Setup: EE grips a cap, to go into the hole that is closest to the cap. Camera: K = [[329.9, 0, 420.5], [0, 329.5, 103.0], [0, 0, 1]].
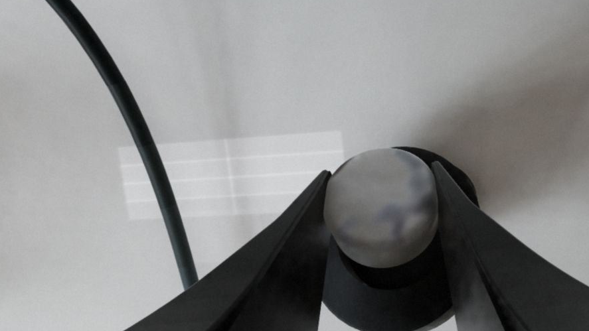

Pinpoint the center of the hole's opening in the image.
[391, 225]

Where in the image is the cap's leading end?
[386, 214]

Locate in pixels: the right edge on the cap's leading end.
[439, 214]

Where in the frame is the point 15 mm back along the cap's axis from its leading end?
[381, 193]

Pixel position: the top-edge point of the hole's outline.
[394, 172]

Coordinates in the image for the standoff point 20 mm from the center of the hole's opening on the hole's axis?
[378, 210]

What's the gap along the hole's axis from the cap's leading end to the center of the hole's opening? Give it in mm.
9 mm

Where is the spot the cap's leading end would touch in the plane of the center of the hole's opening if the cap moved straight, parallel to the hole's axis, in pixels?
[391, 220]

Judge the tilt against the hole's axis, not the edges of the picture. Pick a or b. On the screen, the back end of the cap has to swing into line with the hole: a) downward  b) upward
a

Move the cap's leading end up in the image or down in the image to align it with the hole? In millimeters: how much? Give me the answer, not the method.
Down, 2 mm

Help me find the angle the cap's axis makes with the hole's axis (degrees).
13.6 deg
